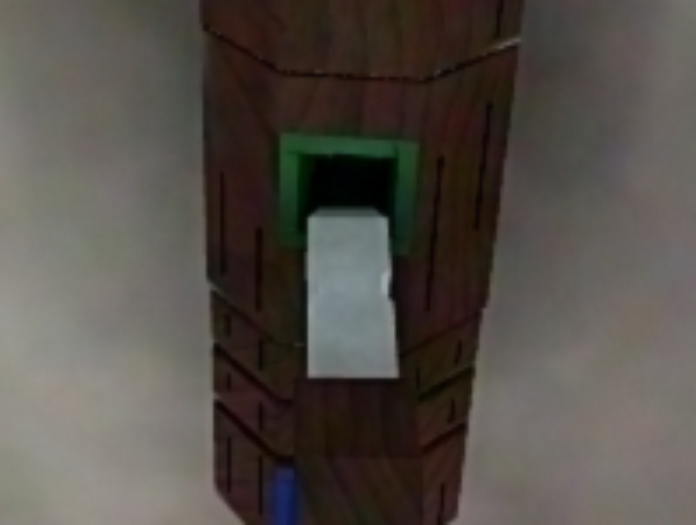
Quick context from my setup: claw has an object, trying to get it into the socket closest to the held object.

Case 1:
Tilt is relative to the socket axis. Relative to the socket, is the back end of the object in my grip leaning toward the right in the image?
Yes
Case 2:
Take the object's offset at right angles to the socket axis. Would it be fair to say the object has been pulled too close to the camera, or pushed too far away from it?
pushed
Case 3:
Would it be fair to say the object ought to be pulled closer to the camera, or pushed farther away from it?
pulled
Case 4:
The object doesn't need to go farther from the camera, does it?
No, it doesn't.
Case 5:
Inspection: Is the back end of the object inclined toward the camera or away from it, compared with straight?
The back end is inclined 14° away from the camera.
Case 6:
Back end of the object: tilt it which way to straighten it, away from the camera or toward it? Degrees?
Toward the camera, 14°
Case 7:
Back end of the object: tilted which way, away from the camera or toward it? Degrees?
Away from the camera, 14°
